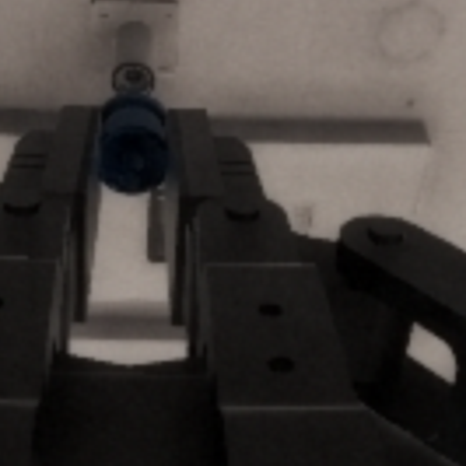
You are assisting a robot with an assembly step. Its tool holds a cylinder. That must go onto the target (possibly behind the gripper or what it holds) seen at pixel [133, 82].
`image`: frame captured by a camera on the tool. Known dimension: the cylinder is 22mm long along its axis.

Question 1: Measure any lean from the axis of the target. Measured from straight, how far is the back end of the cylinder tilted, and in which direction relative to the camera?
14°, toward the camera
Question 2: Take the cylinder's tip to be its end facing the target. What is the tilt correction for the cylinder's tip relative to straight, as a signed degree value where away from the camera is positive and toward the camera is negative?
-14°
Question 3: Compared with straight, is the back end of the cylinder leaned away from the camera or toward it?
Toward the camera
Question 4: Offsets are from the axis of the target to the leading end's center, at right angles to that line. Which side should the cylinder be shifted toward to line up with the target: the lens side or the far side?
the lens side
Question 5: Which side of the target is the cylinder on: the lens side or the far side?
the far side
